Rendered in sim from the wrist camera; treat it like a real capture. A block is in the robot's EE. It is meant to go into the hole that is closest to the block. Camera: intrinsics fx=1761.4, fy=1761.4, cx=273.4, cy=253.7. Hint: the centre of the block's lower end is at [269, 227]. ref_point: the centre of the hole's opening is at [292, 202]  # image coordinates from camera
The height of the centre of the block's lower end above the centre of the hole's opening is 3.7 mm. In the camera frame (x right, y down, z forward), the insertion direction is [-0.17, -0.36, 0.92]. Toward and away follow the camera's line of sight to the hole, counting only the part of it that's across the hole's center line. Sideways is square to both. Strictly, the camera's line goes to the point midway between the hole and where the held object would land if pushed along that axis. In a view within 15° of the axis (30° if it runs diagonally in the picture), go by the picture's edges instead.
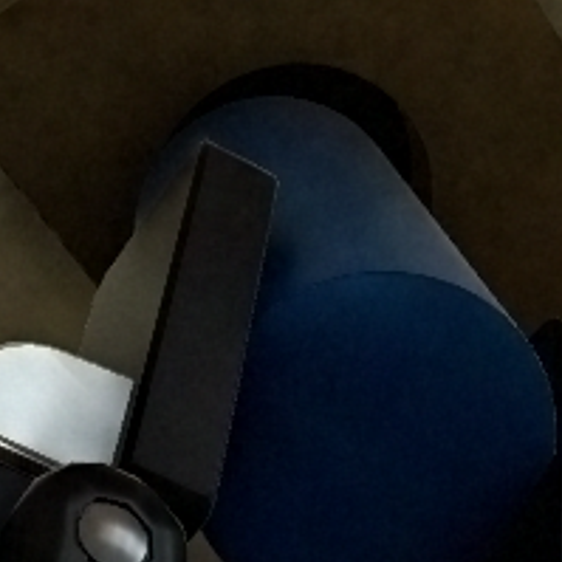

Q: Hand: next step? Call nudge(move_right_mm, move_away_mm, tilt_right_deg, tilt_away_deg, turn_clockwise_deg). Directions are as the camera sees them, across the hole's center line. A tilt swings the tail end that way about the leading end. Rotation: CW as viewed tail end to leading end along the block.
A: nudge(3.5, 0.3, 0, 4, 0)
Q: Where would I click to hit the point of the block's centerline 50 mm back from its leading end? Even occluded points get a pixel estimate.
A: [351, 405]
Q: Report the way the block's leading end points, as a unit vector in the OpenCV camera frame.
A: [-0.14, -0.31, 0.94]
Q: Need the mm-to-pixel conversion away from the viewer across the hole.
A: 8.3
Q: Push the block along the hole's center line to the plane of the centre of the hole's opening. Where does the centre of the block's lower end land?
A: [263, 215]
